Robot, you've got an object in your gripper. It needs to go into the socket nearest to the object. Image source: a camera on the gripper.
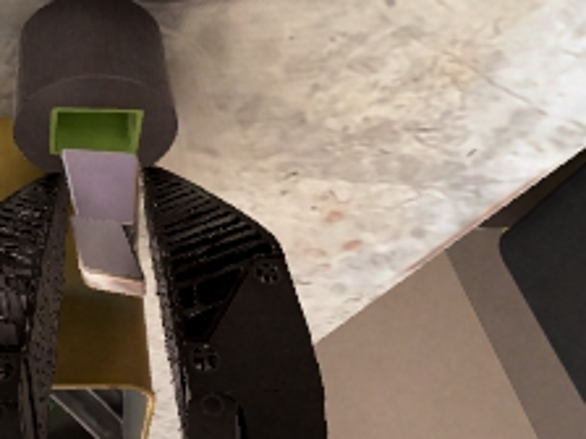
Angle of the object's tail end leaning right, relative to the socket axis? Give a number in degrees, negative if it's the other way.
-8

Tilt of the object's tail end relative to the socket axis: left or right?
left

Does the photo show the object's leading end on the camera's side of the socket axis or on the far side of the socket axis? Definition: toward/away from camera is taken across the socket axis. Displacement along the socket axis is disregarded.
camera's side

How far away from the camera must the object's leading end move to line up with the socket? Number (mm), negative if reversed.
3

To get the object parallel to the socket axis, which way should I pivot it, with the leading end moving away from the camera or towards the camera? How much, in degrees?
away, 9°

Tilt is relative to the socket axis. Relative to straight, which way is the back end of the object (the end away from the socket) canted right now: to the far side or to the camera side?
Far side
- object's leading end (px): (102, 163)
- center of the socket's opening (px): (95, 132)
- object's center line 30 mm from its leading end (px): (91, 273)
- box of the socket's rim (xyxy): [54, 111, 137, 153]
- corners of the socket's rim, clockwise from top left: (56, 111), (137, 112), (131, 153), (54, 151)
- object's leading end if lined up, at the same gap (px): (97, 171)
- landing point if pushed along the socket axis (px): (99, 125)
